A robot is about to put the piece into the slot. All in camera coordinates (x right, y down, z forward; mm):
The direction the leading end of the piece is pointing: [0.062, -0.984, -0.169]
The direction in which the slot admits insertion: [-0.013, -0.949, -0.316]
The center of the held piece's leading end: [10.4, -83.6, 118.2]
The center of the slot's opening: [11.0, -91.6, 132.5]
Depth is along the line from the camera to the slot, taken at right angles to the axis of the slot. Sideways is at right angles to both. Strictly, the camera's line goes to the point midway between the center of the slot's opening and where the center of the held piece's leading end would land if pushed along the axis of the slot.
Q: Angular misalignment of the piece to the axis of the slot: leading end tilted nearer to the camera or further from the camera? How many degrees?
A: 9° further
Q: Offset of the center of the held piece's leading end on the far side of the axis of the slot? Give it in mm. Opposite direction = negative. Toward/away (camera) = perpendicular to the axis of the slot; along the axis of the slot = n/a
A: -16.1
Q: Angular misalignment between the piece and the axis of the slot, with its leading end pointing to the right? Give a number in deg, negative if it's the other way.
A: 4
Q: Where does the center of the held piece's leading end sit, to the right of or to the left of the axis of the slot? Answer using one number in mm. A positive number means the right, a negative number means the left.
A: 0.6
